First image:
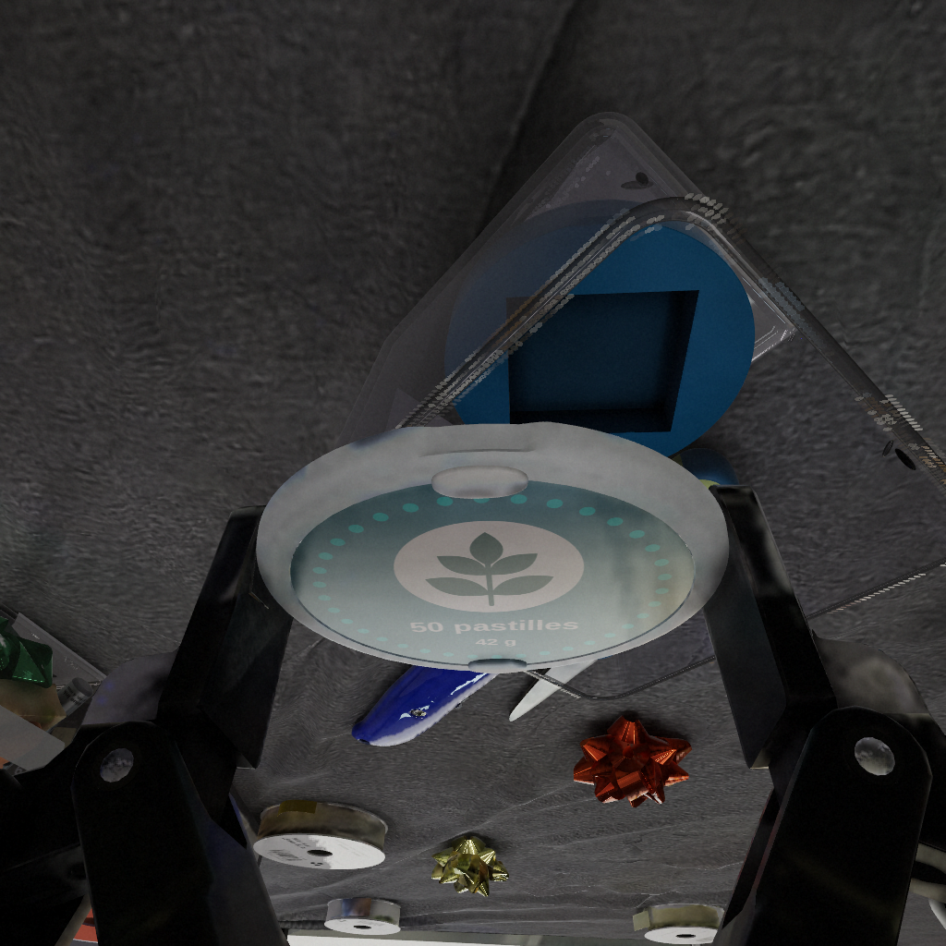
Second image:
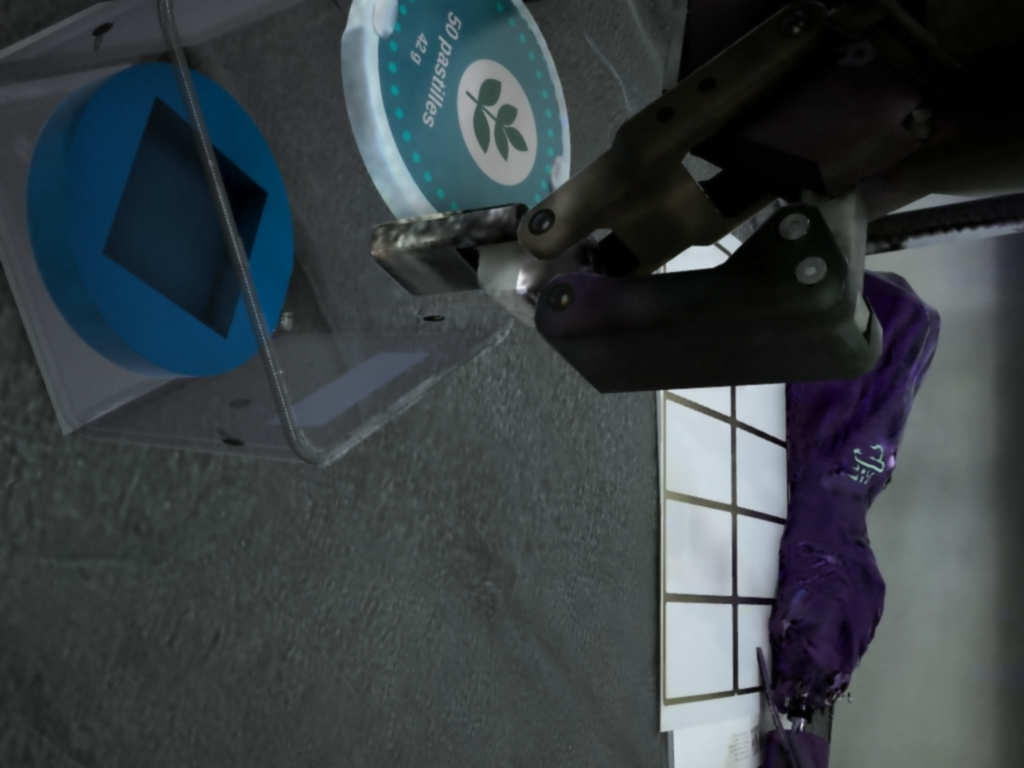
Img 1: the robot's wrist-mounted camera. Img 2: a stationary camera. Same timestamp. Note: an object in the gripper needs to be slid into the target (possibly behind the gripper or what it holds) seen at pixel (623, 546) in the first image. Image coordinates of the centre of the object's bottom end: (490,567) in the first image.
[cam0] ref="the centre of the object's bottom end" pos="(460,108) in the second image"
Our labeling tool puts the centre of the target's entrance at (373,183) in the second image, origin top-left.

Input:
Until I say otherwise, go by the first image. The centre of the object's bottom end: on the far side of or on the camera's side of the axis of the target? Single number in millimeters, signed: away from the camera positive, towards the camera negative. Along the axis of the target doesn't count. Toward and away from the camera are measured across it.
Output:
-11.9

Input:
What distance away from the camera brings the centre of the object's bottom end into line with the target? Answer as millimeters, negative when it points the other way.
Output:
11.9

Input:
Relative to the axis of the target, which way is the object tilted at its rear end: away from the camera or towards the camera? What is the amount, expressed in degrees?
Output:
away, 8.5 degrees
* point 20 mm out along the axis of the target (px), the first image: (638,637)
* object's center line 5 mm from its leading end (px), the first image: (490,593)
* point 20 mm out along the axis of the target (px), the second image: (448,168)
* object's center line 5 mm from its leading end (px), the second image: (477,103)
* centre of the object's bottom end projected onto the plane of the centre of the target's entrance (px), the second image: (417,118)
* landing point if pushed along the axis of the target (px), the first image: (491,514)

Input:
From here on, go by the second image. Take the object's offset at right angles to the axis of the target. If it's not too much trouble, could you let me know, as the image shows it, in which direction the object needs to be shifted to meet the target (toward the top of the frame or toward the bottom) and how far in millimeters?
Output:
Toward the bottom of the frame, 12.4 mm

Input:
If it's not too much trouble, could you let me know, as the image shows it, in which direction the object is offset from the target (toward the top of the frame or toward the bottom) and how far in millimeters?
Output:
Toward the top of the frame, 12.4 mm
